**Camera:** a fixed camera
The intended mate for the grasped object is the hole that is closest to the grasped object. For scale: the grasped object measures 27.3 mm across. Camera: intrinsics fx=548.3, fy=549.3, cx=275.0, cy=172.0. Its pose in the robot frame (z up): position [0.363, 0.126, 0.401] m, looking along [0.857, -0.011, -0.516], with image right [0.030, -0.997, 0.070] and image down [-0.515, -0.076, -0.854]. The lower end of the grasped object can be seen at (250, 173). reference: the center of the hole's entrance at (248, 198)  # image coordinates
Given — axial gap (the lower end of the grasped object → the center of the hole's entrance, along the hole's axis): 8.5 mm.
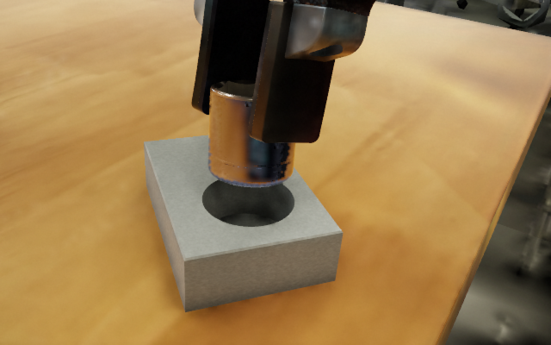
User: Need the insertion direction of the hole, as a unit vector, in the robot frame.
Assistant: [0.00, 0.00, -1.00]
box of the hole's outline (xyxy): [202, 174, 294, 226]
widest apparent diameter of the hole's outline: 92 px
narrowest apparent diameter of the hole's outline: 52 px

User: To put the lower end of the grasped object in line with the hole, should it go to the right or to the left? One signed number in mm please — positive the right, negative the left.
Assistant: -0.1
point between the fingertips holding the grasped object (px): (251, 125)
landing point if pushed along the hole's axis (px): (249, 195)

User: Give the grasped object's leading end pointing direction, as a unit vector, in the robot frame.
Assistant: [-0.19, 0.00, -0.98]
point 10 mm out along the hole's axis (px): (250, 172)

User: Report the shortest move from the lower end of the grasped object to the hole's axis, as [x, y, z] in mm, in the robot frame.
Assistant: [-1.9, 0.0, 0.0]
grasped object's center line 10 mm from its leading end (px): (252, 143)

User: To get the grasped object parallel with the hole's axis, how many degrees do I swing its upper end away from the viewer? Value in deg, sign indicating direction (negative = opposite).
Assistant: -11

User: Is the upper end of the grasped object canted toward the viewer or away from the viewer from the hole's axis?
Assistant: away
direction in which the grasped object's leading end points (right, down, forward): [-0.07, 0.94, 0.35]
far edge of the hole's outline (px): (249, 174)

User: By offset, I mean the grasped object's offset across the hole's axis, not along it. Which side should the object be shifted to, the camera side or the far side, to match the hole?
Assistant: The camera side, 1.9 mm.

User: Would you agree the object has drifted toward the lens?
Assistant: No
